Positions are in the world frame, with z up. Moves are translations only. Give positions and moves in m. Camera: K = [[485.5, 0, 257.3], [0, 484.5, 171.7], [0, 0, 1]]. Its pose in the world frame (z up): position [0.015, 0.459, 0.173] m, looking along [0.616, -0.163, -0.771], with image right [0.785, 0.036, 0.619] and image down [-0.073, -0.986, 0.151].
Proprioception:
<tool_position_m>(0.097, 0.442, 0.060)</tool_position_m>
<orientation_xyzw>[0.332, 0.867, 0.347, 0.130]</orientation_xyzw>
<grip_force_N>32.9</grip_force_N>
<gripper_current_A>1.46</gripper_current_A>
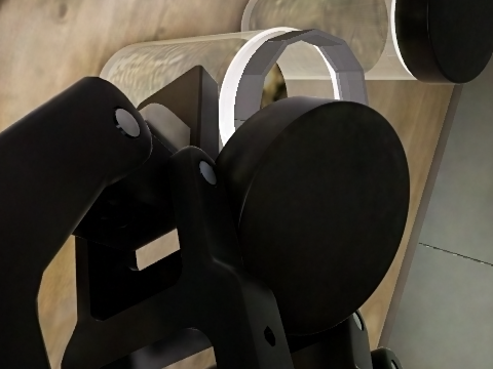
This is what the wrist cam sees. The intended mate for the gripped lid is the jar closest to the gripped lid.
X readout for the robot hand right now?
0.097

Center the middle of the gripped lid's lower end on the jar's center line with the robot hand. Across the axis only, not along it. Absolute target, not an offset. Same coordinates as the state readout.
(0.118, 0.462, 0.060)
